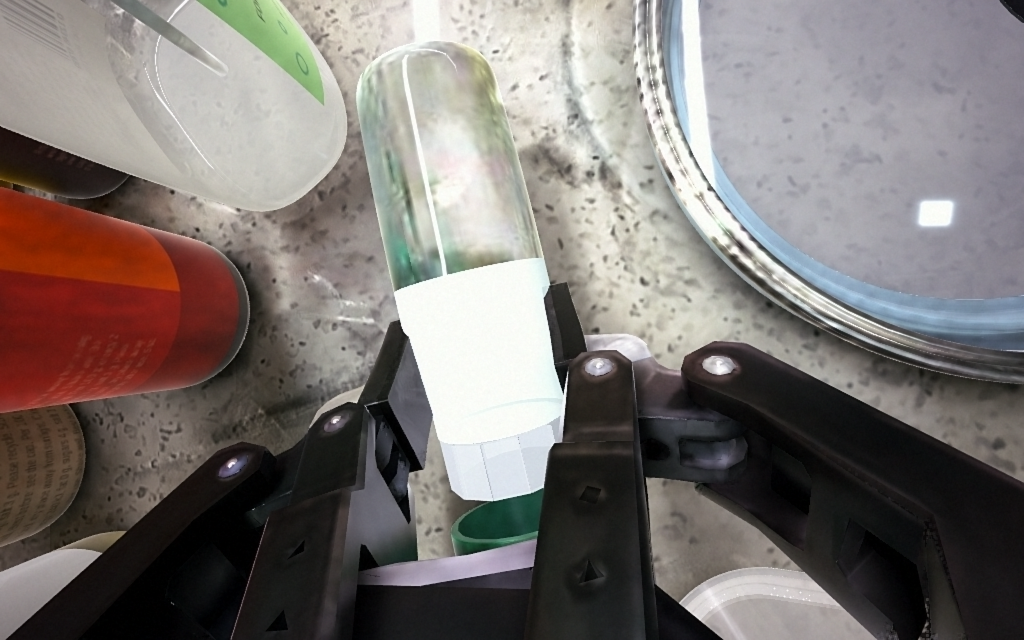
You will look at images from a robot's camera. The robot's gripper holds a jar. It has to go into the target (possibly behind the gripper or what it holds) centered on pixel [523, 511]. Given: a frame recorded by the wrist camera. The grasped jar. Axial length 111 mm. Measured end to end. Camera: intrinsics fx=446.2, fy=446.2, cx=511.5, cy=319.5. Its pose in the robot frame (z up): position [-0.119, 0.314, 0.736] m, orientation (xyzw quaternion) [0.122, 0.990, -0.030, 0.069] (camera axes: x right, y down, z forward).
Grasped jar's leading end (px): (515, 469)
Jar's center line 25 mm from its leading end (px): (494, 383)
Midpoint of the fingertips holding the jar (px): (487, 330)
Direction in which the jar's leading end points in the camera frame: [0.23, 0.97, 0.04]
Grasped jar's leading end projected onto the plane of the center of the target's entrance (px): (525, 514)
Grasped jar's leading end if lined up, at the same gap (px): (512, 467)
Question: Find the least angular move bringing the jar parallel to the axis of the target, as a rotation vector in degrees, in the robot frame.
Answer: [8, 0, 1]
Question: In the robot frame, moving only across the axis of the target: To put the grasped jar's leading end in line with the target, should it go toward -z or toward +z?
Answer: -z
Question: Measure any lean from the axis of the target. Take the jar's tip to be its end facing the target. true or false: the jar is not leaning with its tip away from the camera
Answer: false
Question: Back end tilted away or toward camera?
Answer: toward
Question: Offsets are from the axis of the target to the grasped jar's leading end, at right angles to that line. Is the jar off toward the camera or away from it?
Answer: toward
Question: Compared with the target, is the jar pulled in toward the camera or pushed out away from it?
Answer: Pulled in
